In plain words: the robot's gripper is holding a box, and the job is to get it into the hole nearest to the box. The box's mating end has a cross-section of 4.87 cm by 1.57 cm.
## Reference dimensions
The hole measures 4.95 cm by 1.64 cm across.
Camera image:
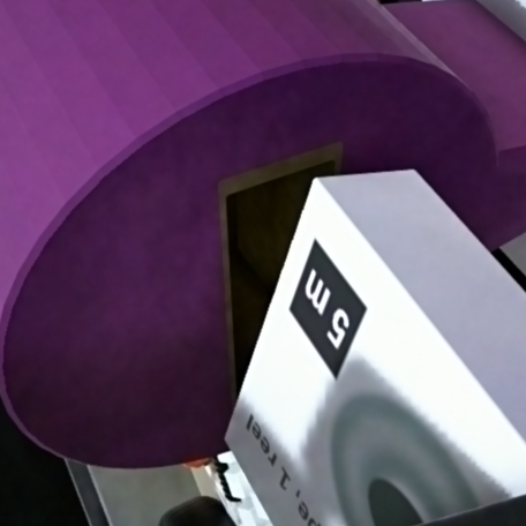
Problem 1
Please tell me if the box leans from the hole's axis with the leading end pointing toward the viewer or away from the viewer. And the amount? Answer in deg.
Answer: 1° away

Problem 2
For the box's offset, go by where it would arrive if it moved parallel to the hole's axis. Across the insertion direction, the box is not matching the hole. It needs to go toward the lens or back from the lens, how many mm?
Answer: Back from the lens, 9.4 mm.

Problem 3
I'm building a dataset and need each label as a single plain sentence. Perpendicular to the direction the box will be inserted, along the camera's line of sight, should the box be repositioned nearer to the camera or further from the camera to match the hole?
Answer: It should be repositioned further from the camera.

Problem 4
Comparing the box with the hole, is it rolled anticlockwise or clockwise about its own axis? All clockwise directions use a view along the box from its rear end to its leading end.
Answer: clockwise

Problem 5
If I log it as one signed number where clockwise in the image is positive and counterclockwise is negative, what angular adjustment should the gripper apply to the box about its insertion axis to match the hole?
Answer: -17°
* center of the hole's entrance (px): [279, 295]
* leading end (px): [309, 313]
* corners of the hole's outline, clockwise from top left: [225, 195], [335, 157], [318, 366], [235, 403]
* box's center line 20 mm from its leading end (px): [386, 425]
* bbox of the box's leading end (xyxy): [219, 167, 415, 436]
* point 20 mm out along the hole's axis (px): [345, 392]
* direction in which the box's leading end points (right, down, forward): [-0.50, -0.66, 0.55]
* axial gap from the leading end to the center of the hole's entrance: 11.6 mm
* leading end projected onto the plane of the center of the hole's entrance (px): [270, 258]
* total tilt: 1°
